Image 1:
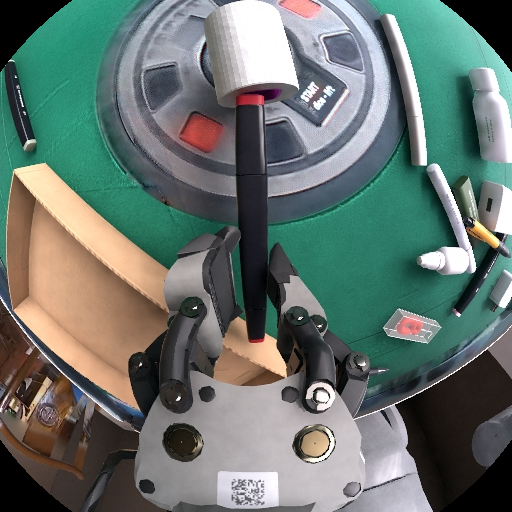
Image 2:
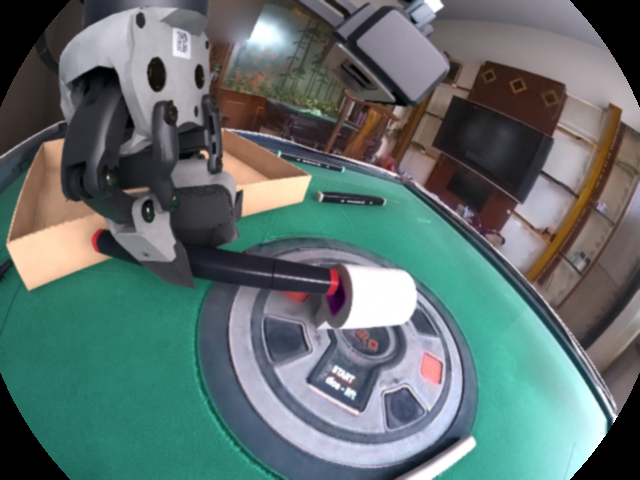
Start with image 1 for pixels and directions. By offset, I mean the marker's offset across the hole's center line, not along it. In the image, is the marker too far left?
Yes
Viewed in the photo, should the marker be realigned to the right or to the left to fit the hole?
Right
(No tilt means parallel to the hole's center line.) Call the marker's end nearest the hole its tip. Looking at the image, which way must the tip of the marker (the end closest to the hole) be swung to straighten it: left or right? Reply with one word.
left
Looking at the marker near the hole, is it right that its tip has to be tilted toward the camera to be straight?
No
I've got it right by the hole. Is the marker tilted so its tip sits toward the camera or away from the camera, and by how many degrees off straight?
Tip toward the camera, 5°
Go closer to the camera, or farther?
Farther.
